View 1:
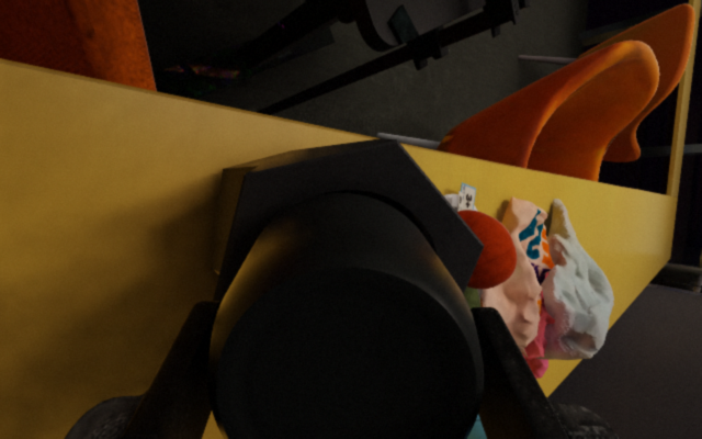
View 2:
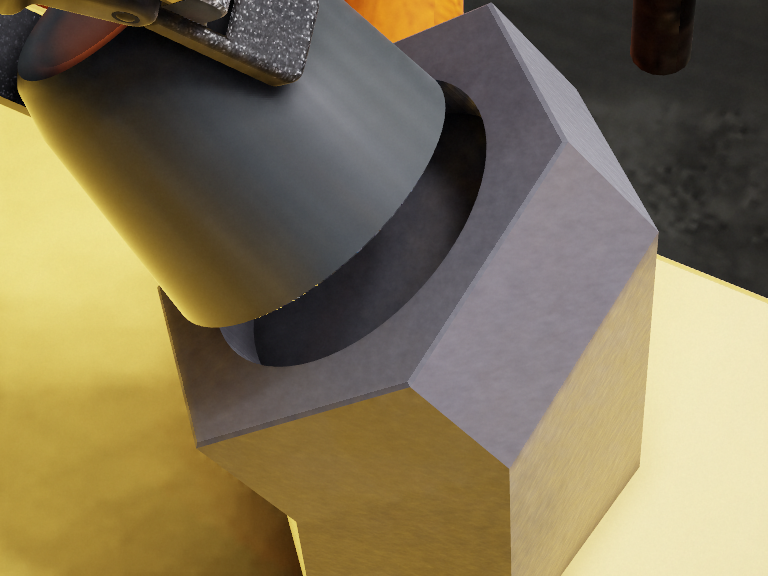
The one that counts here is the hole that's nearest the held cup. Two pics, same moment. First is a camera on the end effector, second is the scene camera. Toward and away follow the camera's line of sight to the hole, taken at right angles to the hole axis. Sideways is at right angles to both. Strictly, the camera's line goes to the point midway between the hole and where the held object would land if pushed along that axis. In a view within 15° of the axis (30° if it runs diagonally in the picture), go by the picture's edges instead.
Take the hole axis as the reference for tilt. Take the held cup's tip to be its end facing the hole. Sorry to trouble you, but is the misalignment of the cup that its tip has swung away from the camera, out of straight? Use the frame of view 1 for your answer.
Yes
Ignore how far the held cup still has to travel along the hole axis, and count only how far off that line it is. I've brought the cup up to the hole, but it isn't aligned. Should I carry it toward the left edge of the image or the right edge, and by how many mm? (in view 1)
The right edge, 3.9 mm
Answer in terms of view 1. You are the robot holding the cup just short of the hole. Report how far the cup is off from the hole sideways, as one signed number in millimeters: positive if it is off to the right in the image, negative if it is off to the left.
-3.9 mm
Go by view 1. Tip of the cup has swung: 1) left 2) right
2
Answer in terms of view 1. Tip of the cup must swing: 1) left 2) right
1
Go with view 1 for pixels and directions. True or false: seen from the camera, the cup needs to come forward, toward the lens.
False
